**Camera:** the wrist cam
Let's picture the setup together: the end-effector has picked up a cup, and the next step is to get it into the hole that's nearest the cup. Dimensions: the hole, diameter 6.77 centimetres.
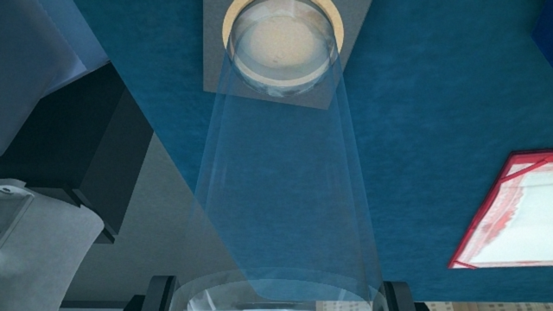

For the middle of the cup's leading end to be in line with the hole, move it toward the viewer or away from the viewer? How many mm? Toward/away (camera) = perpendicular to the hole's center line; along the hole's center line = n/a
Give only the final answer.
2.9 mm away

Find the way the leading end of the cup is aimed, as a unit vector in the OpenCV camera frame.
[0.02, -0.74, 0.67]

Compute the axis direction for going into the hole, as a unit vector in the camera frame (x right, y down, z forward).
[0.04, -0.79, 0.61]

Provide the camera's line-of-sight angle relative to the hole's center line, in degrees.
34.0

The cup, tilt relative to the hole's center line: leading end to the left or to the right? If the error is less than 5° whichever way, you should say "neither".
neither

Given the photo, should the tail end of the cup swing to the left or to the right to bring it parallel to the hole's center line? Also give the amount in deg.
1.0° left

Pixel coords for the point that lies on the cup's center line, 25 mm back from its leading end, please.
(281, 67)

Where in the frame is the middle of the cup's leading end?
(281, 45)

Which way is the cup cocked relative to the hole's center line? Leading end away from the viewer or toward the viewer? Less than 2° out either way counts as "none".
away

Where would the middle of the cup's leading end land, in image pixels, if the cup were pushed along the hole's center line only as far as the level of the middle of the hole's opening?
(282, 36)

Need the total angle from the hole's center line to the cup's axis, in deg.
4.9
